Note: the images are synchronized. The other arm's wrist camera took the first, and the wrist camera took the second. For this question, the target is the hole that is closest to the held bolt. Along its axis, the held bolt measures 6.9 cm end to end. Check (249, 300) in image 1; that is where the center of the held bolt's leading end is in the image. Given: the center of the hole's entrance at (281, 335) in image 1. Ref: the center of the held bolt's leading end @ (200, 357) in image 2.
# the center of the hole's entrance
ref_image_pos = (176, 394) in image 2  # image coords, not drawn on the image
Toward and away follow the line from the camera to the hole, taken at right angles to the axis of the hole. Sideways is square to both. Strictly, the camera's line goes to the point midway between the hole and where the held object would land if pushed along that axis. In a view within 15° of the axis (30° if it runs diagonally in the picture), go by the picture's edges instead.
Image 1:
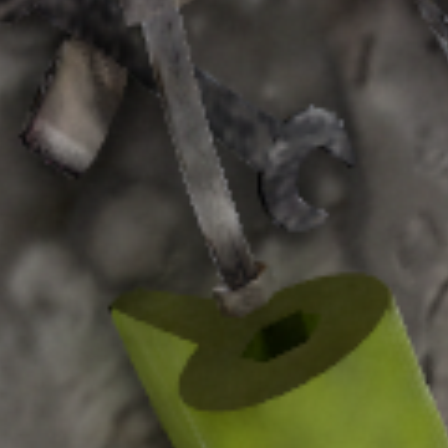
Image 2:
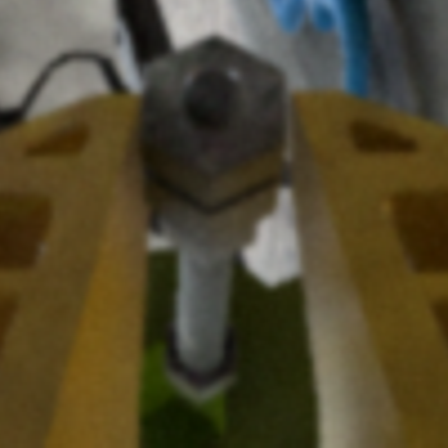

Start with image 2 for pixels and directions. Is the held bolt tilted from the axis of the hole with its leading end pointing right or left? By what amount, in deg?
0 degrees

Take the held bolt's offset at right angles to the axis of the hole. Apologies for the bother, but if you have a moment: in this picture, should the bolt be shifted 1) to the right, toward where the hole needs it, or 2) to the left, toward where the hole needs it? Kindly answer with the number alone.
2

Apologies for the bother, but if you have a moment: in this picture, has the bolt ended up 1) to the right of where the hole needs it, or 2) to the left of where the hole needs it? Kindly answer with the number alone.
1

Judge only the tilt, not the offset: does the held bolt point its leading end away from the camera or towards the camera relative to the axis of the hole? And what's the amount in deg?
Towards, 1 degree

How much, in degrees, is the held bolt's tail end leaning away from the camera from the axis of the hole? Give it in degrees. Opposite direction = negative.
+1

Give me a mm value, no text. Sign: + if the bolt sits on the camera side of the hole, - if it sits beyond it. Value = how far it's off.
-3.0

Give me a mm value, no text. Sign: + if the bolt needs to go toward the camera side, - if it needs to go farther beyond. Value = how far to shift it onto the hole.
3.0
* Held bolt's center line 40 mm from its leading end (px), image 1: (166, 44)
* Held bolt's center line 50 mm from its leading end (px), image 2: (208, 188)
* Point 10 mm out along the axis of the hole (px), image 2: (176, 372)
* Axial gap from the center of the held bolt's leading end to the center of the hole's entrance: 6.1 mm
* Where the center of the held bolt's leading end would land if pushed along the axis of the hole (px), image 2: (200, 371)
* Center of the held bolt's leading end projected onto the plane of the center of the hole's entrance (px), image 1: (263, 336)
